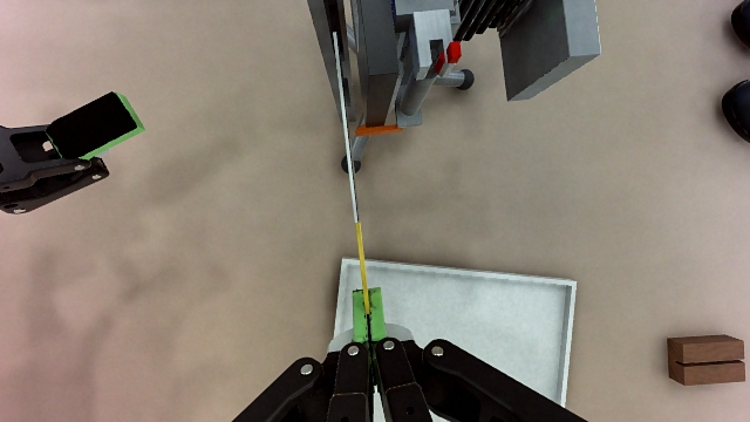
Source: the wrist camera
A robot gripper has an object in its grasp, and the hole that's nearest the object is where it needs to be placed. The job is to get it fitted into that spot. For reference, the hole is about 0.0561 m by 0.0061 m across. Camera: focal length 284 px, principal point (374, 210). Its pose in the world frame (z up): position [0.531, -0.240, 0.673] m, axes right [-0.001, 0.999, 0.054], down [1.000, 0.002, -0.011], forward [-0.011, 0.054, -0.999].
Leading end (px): (339, 63)
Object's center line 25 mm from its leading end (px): (344, 107)
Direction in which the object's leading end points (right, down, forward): [-0.11, -0.99, 0.02]
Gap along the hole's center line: 14.8 mm
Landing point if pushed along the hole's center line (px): (336, 36)
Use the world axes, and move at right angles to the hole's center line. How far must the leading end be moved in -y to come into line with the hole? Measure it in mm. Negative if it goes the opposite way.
0.2
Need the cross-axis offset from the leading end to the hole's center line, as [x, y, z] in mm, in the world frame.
[0.0, -0.2, 1.8]
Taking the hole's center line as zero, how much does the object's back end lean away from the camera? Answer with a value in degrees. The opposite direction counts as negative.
-1
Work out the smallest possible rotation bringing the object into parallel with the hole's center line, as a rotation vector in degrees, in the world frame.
[0, 1, 1]
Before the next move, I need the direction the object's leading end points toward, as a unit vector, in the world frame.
[-0.99, -0.12, -0.02]
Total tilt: 1°
